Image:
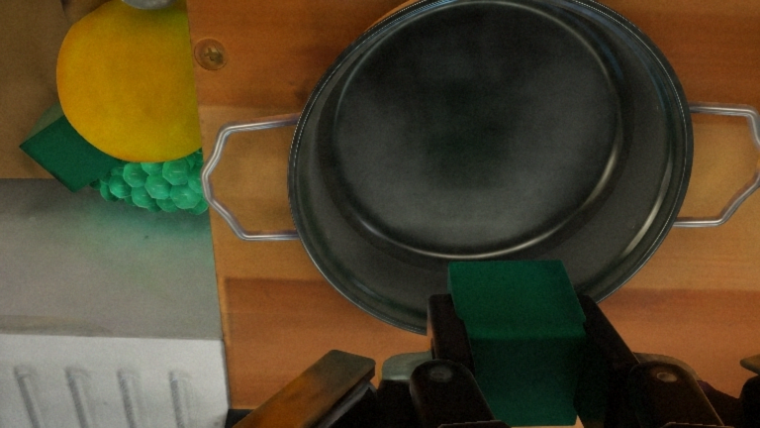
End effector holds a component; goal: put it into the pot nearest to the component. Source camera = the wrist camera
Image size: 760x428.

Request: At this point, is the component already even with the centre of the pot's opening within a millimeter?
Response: no
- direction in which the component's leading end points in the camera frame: [-0.01, -0.53, 0.85]
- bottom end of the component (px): (500, 303)
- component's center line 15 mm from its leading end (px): (510, 343)

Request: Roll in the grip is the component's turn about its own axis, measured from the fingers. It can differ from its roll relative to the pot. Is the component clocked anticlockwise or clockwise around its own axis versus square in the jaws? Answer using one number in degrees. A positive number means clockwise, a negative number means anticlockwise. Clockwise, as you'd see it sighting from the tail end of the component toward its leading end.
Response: -1
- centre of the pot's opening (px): (488, 190)

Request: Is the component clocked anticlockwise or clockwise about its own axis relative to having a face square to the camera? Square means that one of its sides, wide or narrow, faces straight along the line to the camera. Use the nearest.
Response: clockwise

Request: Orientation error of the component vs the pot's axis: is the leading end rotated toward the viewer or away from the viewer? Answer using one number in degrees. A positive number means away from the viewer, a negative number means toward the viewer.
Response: 0
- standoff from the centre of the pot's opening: 6.0 mm
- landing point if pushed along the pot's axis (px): (497, 289)
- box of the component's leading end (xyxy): [444, 258, 562, 345]

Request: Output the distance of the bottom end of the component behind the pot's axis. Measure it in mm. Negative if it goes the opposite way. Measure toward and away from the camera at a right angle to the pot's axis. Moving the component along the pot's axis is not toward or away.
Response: 31.3

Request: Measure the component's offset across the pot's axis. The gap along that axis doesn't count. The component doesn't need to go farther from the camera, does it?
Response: No, it doesn't.

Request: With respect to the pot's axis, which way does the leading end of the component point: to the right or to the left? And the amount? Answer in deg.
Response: 0°
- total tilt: 0°
